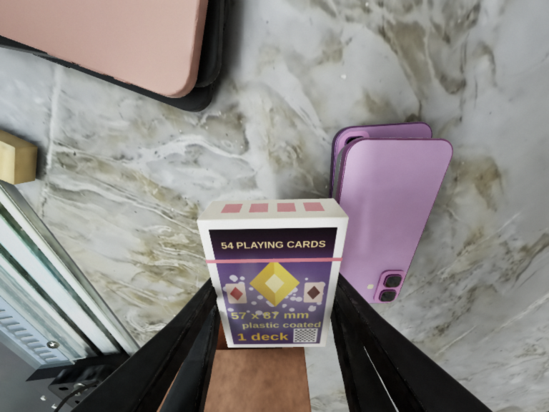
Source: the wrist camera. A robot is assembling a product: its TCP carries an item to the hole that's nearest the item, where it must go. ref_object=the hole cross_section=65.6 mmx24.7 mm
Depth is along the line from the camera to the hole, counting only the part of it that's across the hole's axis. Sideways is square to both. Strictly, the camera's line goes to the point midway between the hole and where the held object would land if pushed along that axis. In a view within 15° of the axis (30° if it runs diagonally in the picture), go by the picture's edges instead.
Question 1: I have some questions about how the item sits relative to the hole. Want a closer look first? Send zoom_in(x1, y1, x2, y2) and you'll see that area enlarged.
zoom_in(110, 82, 440, 412)
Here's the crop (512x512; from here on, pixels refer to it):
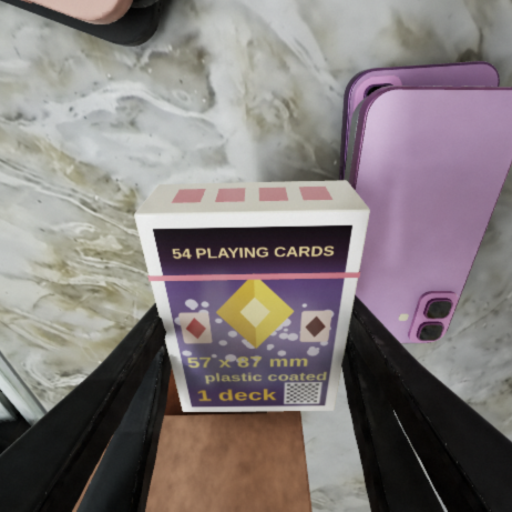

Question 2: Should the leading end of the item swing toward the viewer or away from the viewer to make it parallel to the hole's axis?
away

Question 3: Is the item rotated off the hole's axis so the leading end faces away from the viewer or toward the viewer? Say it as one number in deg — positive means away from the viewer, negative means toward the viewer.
-14

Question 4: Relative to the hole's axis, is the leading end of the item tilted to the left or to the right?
left

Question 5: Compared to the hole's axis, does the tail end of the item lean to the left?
no

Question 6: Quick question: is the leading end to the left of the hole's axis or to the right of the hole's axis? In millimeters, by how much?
right, 24.5 mm

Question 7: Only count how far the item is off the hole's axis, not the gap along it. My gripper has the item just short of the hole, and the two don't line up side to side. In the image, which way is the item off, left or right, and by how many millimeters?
Right, 24.5 mm

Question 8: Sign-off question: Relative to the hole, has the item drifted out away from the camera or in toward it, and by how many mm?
In toward the camera, 15.5 mm

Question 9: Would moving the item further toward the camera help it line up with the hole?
No

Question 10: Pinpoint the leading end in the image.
(258, 385)

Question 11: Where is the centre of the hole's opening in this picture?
(198, 382)

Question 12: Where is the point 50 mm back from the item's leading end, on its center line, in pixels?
(255, 299)

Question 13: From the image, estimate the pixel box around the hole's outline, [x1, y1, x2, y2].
[120, 352, 268, 416]

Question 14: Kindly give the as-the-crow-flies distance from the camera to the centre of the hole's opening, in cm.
16.0 cm

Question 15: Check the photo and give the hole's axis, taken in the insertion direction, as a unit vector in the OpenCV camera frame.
[0.02, 0.77, 0.64]

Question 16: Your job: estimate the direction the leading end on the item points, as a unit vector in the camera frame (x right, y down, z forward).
[0.02, 0.91, 0.42]

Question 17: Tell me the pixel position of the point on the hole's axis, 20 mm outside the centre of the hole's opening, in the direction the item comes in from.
(191, 367)

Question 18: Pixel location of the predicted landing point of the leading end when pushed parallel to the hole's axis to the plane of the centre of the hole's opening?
(258, 395)

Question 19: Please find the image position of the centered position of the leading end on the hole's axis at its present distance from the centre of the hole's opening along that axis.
(193, 371)

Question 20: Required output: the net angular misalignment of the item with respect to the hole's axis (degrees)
14°
